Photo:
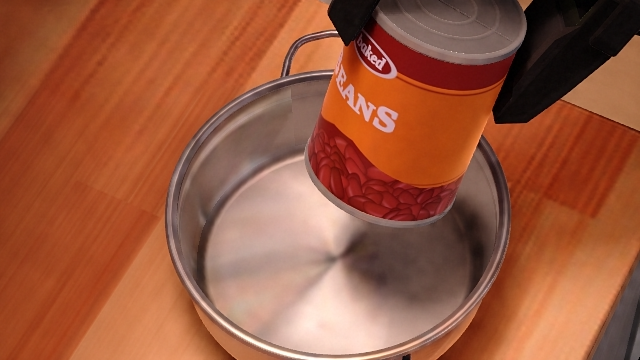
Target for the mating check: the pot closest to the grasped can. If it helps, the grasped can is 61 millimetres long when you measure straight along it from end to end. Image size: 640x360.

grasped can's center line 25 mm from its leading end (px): (405, 107)
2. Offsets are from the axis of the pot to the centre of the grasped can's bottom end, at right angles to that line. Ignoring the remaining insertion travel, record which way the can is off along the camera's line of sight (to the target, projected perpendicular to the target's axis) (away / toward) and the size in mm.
Away, 5.5 mm
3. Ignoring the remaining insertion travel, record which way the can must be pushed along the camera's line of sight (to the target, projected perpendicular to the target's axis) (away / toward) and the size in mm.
Toward, 5.5 mm
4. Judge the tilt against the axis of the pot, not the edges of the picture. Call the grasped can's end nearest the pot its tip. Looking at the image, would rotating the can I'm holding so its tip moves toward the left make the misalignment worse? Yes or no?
Yes
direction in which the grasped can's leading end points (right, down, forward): [-0.27, 0.73, 0.63]
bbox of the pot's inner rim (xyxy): [174, 77, 498, 352]
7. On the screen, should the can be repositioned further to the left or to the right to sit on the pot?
It should be repositioned further to the left.
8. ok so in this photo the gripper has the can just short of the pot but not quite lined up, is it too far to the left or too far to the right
too far to the right
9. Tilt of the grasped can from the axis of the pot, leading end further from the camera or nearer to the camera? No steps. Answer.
nearer
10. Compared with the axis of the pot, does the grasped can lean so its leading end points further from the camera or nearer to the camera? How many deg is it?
17° nearer
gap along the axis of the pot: 10.1 mm
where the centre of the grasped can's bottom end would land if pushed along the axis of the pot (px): (379, 193)
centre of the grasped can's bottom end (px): (379, 173)
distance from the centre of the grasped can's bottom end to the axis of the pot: 13.2 mm
